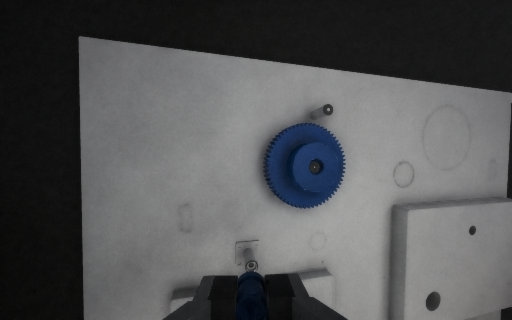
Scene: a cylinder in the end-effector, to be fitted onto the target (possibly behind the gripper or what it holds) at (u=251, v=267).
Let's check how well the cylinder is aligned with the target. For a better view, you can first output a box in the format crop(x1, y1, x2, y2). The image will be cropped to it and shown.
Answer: crop(180, 170, 330, 320)
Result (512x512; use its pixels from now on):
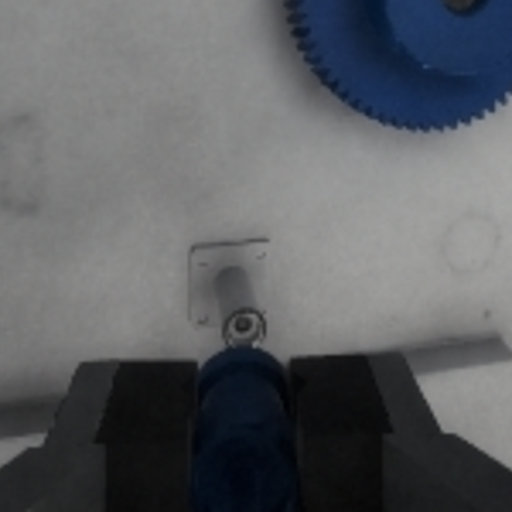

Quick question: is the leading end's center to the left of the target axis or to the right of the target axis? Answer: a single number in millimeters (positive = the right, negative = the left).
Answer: -3.3

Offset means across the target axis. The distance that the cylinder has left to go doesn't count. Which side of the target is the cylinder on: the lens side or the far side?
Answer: the lens side

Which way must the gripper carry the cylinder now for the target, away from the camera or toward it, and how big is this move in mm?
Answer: Away from the camera, 10.3 mm.

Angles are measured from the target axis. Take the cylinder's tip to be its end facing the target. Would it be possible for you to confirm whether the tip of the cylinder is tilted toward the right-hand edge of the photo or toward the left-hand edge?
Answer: It is tilted toward the right-hand edge.

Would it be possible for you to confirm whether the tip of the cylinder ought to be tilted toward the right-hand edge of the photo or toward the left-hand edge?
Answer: It ought to be tilted toward the left-hand edge.

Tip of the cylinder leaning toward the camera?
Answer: No

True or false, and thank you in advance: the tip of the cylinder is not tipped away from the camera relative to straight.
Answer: False
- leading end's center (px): (241, 396)
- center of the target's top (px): (245, 331)
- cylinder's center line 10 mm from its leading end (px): (242, 451)
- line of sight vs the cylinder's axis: 32.7°
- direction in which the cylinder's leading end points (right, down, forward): [-0.04, 0.06, 1.00]
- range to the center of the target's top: 13.0 cm
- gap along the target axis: 27.2 mm
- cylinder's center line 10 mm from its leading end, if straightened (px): (256, 457)
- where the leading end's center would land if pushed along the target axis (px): (214, 287)
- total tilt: 11.4°
